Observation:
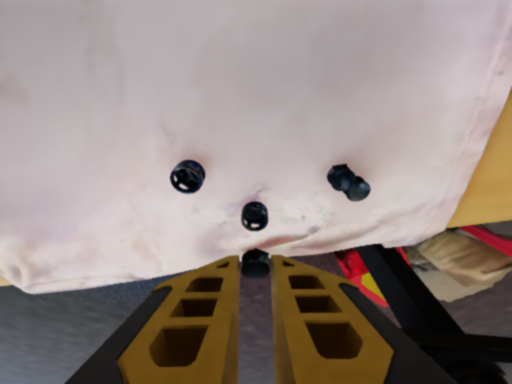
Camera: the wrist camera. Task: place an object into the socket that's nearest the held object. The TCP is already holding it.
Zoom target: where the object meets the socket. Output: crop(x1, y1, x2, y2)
crop(200, 190, 300, 290)
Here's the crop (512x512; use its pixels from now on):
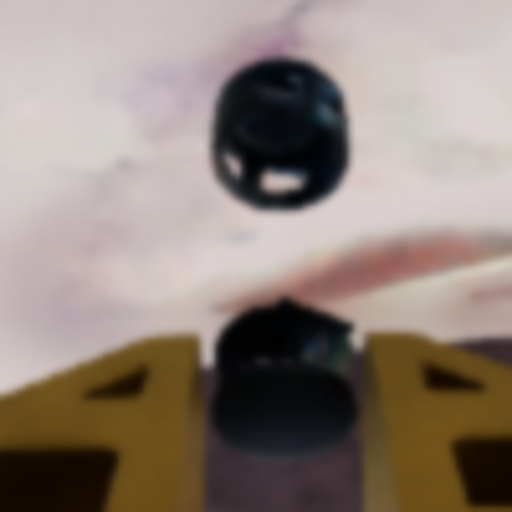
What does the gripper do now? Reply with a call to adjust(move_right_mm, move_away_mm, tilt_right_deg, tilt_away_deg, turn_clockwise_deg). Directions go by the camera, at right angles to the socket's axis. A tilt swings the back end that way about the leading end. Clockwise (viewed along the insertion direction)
adjust(-0.2, -1.7, 0, -1, 0)
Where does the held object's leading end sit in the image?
(283, 349)
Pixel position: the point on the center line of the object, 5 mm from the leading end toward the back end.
(283, 394)
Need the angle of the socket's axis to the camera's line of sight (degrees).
40
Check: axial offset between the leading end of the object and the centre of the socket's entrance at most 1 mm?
no
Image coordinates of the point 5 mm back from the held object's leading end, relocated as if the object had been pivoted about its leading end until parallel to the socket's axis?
(283, 394)
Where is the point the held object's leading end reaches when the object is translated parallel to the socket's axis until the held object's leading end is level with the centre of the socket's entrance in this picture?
(281, 174)
